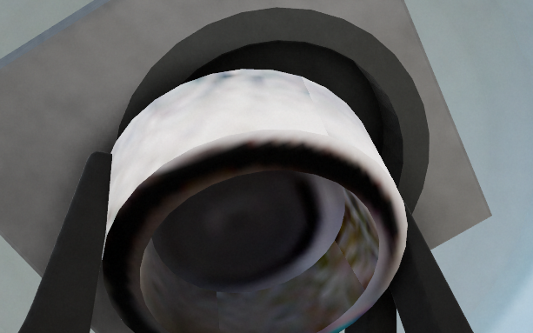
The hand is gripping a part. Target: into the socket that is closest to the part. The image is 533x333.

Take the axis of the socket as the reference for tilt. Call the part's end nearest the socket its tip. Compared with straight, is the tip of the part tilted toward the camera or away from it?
The tip is tilted 10° toward the camera.

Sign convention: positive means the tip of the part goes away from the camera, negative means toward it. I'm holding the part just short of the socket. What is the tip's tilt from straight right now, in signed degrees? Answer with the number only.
-10

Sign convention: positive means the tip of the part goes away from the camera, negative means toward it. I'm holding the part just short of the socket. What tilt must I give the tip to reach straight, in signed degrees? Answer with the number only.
10

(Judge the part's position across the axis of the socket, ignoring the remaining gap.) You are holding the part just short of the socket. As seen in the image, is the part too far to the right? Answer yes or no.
No

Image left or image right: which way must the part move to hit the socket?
Image right
